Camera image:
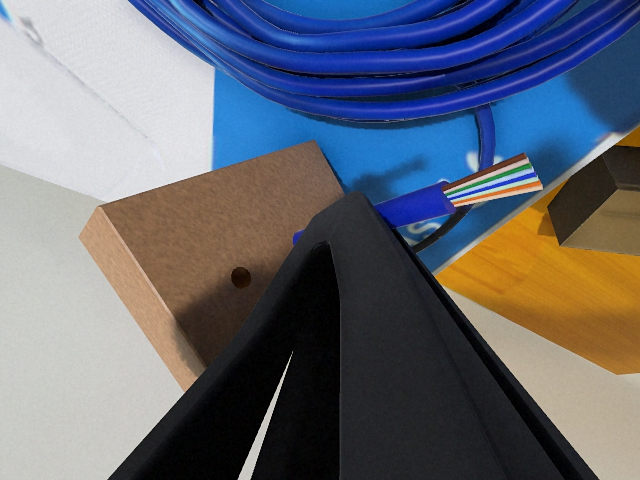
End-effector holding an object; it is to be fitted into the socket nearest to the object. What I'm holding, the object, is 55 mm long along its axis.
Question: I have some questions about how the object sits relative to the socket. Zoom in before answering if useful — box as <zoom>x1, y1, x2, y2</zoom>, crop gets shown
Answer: <zoom>170, 210, 330, 370</zoom>
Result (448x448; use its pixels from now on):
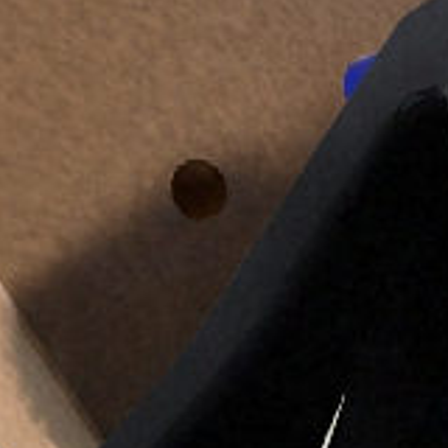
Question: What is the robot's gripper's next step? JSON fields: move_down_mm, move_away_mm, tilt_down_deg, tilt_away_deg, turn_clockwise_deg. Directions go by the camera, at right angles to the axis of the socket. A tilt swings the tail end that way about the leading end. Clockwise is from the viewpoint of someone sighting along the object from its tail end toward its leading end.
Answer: {"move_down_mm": 2.7, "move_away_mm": 0.9, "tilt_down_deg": -5, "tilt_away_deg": 6, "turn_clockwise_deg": 0}
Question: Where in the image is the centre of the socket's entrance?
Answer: (199, 189)
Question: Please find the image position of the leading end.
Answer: (367, 87)
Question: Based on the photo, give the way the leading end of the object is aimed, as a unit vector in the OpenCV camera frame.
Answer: [-0.66, 0.19, 0.72]
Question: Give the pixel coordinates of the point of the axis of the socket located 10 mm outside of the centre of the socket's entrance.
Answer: (245, 170)
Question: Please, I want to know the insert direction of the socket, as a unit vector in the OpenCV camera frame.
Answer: [-0.69, 0.30, 0.65]
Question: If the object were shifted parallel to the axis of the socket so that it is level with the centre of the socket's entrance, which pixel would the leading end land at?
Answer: (185, 172)
